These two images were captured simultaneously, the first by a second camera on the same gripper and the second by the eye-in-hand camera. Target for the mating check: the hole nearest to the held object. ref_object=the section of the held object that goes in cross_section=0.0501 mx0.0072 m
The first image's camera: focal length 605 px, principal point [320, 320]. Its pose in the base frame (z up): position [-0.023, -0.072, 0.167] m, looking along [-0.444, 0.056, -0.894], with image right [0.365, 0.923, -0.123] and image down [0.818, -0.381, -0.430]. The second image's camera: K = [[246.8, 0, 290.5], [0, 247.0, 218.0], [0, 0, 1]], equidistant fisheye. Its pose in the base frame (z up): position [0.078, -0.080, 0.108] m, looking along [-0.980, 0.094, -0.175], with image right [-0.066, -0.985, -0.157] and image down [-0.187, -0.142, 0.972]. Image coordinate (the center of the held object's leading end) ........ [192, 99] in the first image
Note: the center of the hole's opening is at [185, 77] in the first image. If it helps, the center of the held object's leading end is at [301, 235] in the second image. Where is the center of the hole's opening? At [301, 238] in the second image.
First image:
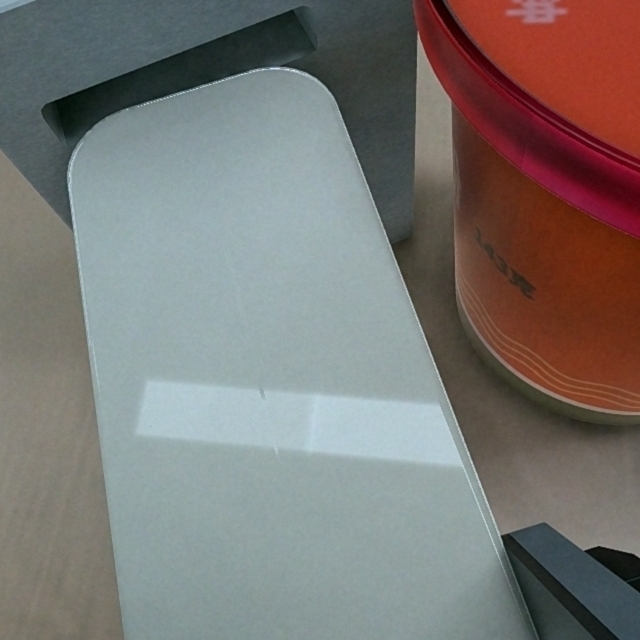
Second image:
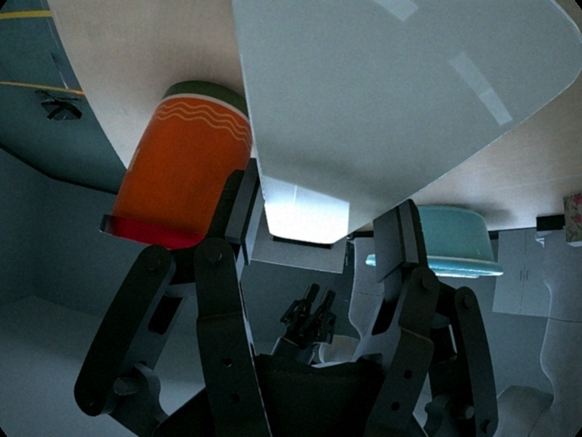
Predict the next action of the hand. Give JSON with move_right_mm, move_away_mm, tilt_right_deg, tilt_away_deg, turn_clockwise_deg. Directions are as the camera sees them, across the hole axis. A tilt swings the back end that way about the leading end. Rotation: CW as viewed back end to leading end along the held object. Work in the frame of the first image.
{"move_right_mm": 0.3, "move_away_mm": -1.7, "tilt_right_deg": 6, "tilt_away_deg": -3, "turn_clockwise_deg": 1}
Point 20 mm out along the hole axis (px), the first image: [215, 150]
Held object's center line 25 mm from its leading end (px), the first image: [218, 204]
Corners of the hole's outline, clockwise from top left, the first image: [35, 107], [311, 2], [318, 50], [65, 148]
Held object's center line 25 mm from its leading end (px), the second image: [305, 230]
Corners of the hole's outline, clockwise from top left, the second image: [269, 227], [334, 236], [332, 249], [267, 240]
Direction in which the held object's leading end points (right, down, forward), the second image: [-0.05, 0.22, 0.97]
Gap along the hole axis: 4 mm
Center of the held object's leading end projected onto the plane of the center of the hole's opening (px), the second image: [301, 236]
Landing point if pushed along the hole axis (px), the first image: [186, 85]
